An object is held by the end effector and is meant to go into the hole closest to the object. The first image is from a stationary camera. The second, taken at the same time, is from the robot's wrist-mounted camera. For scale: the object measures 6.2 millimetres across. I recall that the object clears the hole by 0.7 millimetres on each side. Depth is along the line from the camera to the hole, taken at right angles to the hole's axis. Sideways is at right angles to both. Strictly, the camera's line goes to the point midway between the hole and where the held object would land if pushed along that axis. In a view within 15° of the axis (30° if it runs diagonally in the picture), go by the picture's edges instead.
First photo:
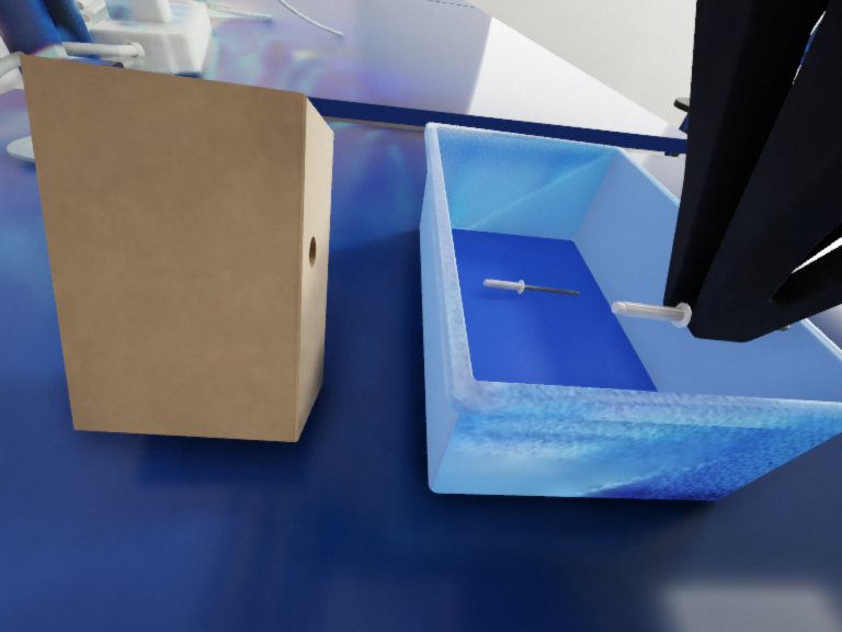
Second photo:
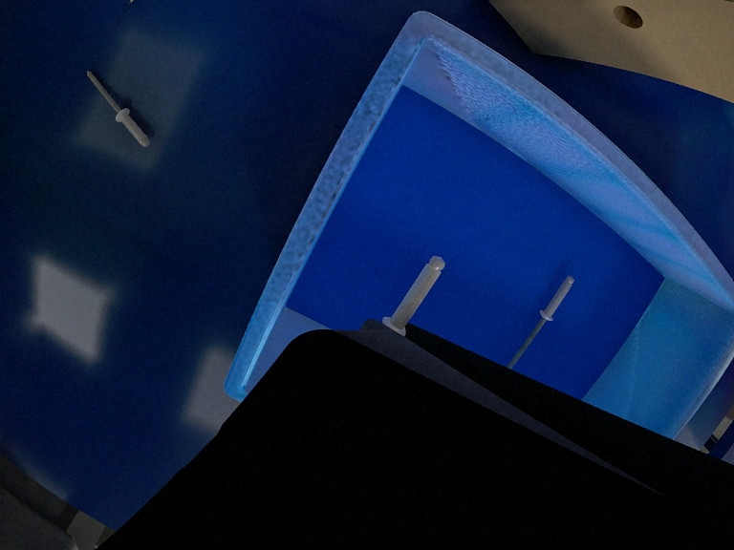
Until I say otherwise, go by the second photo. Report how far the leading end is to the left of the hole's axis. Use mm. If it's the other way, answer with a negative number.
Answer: 9.6

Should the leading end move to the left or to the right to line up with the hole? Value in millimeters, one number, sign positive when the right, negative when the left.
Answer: 9.6

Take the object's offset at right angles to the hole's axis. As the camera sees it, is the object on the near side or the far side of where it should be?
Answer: the near side

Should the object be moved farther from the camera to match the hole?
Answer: Yes

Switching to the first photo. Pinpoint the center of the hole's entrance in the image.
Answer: (312, 252)

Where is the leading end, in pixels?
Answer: (612, 307)

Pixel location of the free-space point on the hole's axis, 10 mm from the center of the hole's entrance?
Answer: (354, 256)

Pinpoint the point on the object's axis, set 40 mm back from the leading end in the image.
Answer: (765, 324)

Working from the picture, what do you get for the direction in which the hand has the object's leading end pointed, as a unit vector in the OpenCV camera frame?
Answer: [-0.99, -0.11, -0.09]

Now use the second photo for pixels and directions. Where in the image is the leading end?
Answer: (441, 257)

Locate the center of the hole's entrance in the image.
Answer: (628, 17)

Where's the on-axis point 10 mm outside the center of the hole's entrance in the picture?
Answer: (614, 45)

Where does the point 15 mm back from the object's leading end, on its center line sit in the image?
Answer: (401, 317)

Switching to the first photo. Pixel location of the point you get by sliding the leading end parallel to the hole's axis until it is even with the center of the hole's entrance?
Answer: (302, 278)

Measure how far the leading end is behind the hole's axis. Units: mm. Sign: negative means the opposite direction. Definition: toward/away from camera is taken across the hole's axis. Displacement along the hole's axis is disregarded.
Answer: -8.8

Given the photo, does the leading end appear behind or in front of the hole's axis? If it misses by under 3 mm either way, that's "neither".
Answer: in front

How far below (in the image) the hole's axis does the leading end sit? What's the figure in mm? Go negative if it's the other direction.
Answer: 6.0

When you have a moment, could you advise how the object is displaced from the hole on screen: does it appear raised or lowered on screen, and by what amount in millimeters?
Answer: Lowered, 6.0 mm
